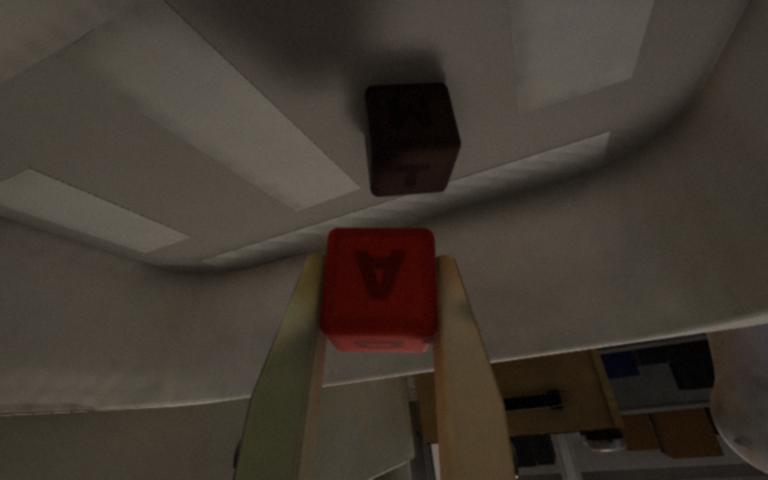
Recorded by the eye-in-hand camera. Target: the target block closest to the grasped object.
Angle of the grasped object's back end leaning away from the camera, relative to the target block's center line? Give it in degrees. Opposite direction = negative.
-2
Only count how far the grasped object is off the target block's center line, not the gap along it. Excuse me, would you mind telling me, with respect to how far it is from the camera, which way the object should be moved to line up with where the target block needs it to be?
Farther from the camera
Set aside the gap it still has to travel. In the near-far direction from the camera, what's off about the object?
It's too near the camera.
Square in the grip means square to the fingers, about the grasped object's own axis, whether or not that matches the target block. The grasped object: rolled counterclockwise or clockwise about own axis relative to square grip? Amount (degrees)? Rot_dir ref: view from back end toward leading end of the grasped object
1° counterclockwise
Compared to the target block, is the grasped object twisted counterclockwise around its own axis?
yes
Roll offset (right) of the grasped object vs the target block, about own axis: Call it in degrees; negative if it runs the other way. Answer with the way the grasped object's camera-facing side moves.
-4
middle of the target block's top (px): (413, 175)
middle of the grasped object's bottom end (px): (382, 246)
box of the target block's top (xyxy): [373, 147, 461, 199]
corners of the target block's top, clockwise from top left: (374, 152), (461, 147), (444, 193), (373, 199)
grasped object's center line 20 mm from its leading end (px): (381, 301)
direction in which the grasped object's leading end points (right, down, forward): [0.02, -0.90, 0.44]
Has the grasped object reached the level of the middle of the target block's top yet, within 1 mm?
no
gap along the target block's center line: 31.7 mm
